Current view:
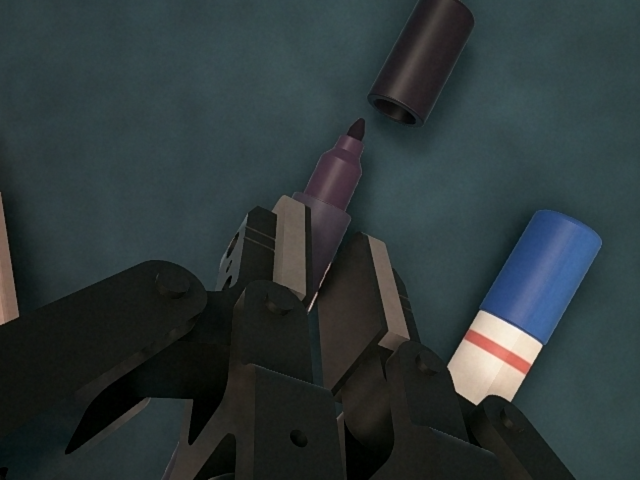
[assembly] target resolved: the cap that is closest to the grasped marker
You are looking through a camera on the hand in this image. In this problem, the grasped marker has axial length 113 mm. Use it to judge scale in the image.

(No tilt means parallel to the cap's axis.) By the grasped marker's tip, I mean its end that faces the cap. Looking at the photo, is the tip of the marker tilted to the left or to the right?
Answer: To the left.

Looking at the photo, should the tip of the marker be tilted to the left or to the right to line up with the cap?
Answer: To the right.

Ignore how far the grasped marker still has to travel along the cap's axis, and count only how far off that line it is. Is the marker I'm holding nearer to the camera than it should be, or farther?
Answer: It's nearer than it should be.

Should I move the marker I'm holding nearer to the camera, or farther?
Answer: I should move it farther.

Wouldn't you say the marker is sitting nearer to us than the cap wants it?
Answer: Yes

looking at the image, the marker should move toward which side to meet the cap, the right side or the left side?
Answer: the right side
